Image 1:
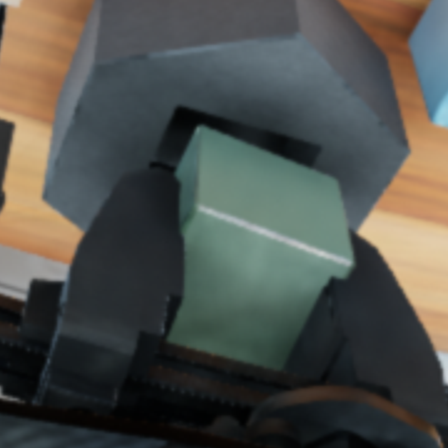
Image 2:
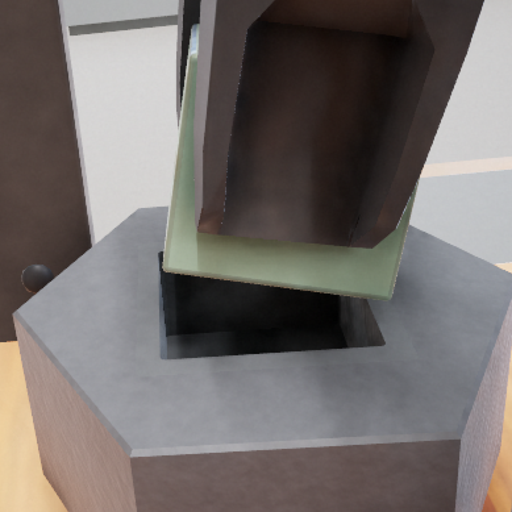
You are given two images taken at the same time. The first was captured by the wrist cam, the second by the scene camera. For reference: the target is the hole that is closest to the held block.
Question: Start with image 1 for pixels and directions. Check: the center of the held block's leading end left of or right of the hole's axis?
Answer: right

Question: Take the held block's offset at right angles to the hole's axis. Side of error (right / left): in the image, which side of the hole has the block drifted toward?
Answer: Right

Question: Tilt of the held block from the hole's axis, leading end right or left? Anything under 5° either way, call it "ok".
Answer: ok

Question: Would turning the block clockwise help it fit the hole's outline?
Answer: No.

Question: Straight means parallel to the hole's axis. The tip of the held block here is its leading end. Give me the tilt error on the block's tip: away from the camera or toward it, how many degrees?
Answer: Away from the camera, 13°

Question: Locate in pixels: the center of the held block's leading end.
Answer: (237, 211)

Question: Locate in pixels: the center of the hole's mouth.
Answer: (223, 179)

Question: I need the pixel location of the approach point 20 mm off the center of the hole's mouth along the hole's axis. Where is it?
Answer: (226, 254)

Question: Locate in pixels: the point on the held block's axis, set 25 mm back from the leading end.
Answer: (239, 289)

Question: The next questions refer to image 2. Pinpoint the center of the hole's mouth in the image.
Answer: (258, 292)

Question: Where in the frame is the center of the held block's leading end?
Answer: (267, 244)

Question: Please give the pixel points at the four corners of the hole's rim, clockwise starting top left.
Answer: (157, 251), (340, 237), (386, 345), (160, 360)

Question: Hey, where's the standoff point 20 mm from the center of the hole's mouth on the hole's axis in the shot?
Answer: (253, 171)

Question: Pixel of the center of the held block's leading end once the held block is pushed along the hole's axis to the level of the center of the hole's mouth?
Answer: (269, 299)

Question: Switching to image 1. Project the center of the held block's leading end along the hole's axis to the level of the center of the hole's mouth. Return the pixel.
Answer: (235, 178)

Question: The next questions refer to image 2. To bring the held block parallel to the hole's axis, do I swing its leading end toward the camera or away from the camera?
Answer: away

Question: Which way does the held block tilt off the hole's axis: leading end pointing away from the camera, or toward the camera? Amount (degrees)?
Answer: toward, 7°
